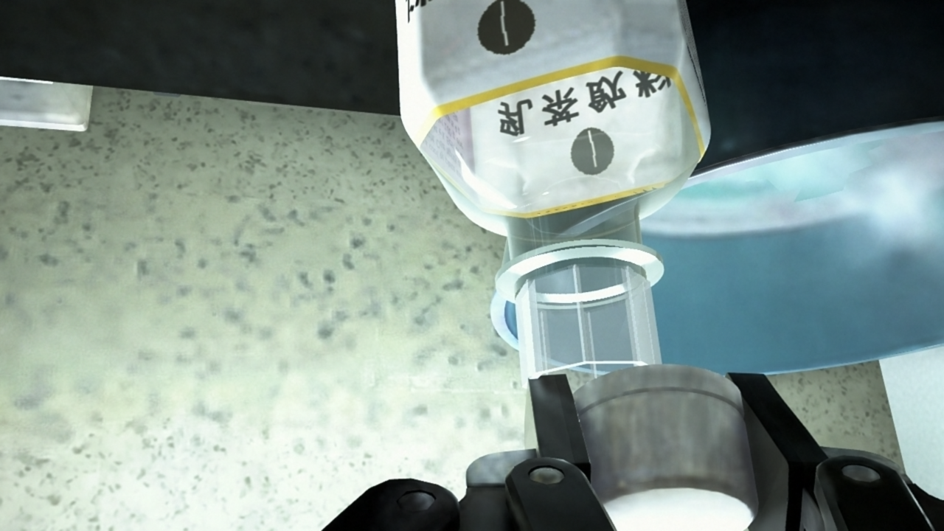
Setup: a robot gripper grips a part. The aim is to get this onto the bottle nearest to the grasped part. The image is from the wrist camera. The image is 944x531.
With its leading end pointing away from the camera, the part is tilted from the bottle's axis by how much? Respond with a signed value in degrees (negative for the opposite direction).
+13
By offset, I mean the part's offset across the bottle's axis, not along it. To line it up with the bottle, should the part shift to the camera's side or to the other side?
the other side
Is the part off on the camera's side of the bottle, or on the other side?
the camera's side
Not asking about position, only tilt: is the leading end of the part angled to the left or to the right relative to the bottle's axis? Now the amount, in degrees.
right, 1°
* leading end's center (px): [651, 404]
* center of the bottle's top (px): [591, 380]
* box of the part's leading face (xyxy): [564, 363, 741, 440]
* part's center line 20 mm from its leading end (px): [664, 511]
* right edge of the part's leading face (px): [741, 397]
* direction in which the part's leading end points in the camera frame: [0.01, -0.82, 0.58]
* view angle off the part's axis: 64°
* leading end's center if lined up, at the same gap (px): [595, 413]
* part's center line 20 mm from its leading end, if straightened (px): [667, 517]
